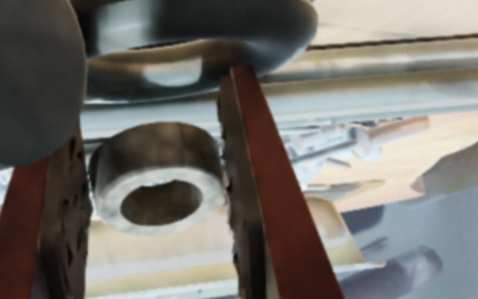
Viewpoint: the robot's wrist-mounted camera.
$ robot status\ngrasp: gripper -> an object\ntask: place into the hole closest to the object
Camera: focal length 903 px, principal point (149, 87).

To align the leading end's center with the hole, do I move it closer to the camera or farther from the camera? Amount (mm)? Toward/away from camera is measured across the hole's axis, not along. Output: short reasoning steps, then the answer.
Leading end at (153, 163), hole at (165, 72)
Gap along the axis ≈ 13.4 mm
Pushed straight in, it lands at (144, 87)
Its miss has a component of 12.2 px farther from the camera
Scale that way ≈ 1.36 px/mm
Offset = 12.2 / 1.36 = 9.0 mm
Final answer: Closer, 9.0 mm
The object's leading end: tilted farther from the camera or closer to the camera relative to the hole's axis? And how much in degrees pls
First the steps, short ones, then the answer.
If it were straight, the object would be seen about 82° from end-on
It's seen about 56° from end-on
Its rear end leans 82 - 56 = 26° closer to the camera, so its leading end points farther from the camera
Final answer: Farther, 26°
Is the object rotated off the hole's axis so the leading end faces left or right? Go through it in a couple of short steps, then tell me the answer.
Leading end at (153, 163)
10 mm back along its center line: (163, 212)
If it were straight, that would be at (161, 221)
The difference has a component of 3.3 px right
At about 5.99 px/mm, that's 3.3 / 5.99 = 0.6 mm
Its rear end leans asin(0.6 / 10) = 3° that way, so its leading end points left
Final answer: Left
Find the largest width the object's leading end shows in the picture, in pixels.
134 px
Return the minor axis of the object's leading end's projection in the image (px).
76 px
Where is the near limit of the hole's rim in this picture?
(163, 45)
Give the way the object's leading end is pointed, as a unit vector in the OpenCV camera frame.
[-0.15, -0.76, 0.63]
